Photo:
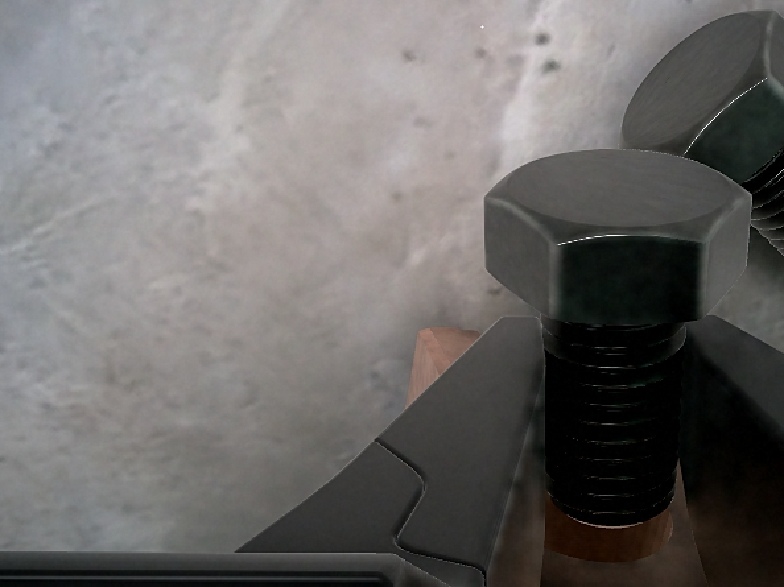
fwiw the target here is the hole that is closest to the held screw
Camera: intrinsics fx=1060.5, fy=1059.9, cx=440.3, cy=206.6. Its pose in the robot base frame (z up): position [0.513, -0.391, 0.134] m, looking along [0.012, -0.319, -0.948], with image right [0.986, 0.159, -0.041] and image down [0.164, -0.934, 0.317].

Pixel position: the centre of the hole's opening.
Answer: (579, 501)
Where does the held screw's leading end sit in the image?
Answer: (609, 491)
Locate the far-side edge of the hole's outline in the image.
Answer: (591, 455)
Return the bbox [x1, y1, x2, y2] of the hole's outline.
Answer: [487, 449, 672, 562]
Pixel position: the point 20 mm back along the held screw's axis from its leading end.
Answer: (615, 319)
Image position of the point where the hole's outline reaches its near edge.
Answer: (565, 555)
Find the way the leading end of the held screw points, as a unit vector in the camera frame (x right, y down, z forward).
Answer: [0.03, 0.93, 0.37]
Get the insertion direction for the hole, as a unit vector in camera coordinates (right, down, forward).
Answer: [-0.16, 0.93, 0.32]
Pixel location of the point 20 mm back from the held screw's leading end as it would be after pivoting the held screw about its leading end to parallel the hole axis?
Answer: (652, 316)
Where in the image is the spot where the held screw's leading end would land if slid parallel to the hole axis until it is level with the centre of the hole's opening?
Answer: (605, 507)
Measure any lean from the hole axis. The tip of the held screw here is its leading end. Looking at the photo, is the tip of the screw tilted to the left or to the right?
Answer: To the right.
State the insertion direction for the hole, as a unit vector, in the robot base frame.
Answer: [0.00, -1.00, 0.00]
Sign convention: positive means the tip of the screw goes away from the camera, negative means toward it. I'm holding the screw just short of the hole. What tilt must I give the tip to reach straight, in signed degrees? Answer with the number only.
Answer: -5.8
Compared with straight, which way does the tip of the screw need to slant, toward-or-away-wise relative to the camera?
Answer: Toward the camera
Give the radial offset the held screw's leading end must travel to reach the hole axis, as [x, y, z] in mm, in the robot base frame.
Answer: [-2.7, 0.0, -0.3]
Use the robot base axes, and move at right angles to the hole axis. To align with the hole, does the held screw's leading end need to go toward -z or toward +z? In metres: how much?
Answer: 0.000 m
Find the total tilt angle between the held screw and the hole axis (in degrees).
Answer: 11.2
